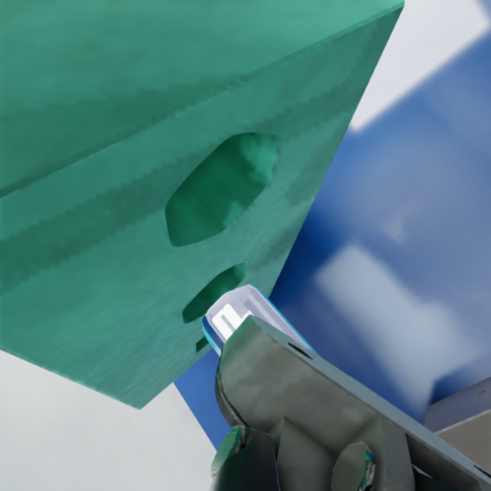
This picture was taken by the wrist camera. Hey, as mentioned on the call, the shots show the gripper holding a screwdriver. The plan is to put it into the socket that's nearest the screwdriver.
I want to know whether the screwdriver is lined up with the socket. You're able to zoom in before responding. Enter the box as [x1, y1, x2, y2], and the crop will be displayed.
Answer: [160, 230, 290, 360]
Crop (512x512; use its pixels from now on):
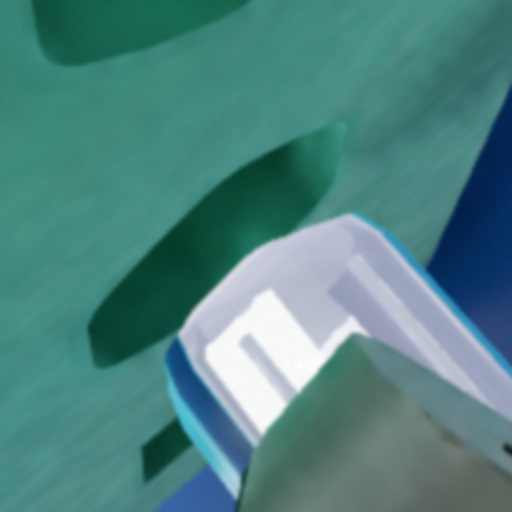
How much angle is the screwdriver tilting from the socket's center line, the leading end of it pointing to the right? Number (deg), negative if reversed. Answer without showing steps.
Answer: +2
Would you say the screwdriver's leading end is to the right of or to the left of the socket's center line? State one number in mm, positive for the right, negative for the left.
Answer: -0.3
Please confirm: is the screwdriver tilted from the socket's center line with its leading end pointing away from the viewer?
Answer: yes
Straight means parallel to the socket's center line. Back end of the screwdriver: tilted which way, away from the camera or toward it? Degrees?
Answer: Toward the camera, 6°
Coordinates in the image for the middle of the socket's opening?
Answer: [221, 247]
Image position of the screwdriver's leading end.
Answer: [251, 287]
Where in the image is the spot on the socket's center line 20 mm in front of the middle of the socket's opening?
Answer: [381, 429]
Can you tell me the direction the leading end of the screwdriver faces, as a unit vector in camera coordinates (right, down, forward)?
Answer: [-0.63, -0.67, 0.40]
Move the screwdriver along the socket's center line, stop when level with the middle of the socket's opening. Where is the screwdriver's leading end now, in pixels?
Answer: [218, 249]
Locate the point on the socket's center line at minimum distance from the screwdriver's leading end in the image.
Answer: [255, 285]
